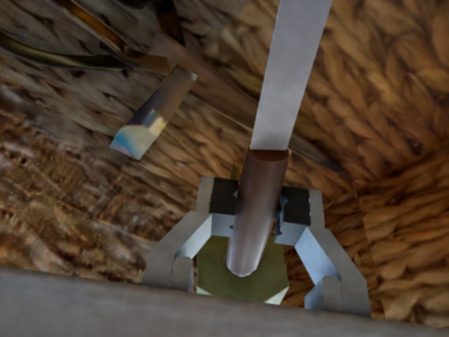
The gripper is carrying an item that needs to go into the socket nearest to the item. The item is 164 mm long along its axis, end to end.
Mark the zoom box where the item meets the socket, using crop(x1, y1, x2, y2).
crop(160, 157, 340, 337)
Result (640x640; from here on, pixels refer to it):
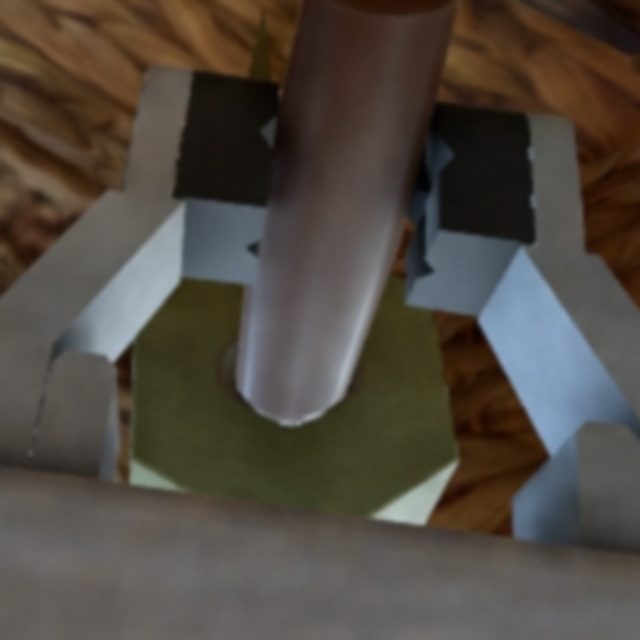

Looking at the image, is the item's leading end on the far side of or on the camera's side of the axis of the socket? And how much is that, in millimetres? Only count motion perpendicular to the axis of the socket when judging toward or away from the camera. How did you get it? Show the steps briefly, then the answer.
Leading end at [290, 392], socket at [291, 368]
Gap along the axis ≈ 16.5 mm
Pushed straight in, it lands at [277, 440]
Its miss has a component of 72.8 px towards the camera
Scale that way ≈ 5.74 px/mm
Offset = 72.8 / 5.74 = 12.7 mm
Answer: 12.7 mm to the camera's side

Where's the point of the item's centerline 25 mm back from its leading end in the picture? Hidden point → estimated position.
[310, 307]

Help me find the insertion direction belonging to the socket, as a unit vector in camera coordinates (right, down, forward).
[-0.08, 0.68, 0.73]

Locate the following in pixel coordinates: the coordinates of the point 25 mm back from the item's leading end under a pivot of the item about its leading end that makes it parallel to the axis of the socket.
[312, 306]
